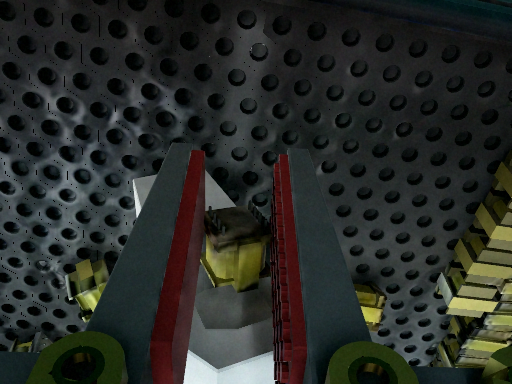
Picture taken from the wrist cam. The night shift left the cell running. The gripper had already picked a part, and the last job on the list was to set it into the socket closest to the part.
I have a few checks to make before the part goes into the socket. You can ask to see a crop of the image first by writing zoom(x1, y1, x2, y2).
zoom(120, 190, 290, 360)
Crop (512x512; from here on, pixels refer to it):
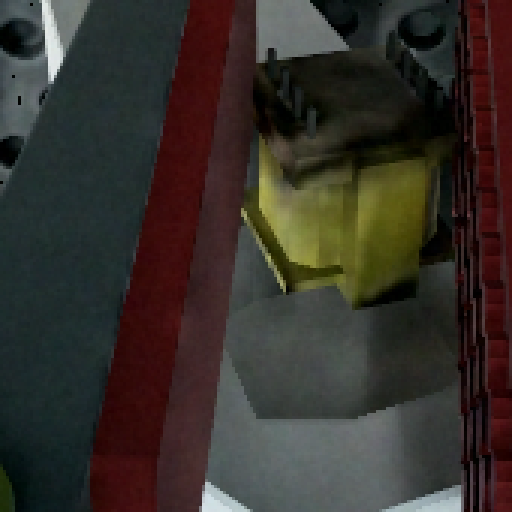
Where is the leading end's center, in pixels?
[345, 241]
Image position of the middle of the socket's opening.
[341, 300]
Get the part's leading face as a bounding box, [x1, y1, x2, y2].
[239, 180, 455, 311]
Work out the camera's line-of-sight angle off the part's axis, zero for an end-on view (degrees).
55
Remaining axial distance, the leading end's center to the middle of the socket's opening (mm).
1 mm
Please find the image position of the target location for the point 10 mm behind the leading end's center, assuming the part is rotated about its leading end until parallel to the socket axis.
[348, 149]
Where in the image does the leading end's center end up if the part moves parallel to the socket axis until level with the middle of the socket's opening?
[345, 253]
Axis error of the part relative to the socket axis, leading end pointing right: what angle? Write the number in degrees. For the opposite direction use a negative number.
-1
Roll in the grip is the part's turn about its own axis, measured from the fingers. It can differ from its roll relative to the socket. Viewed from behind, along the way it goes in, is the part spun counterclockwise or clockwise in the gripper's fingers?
counterclockwise
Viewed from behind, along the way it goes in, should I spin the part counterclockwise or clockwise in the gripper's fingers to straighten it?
clockwise
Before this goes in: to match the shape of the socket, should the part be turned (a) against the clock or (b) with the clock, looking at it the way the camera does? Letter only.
a
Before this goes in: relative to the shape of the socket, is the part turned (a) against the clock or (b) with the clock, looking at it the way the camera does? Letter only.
b
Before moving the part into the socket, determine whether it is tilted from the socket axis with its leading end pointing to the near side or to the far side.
Near side
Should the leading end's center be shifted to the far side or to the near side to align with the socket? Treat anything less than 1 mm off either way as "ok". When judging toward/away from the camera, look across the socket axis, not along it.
Near side
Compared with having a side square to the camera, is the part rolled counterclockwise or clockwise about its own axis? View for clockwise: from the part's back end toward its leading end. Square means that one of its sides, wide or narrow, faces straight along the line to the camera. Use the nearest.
Counterclockwise
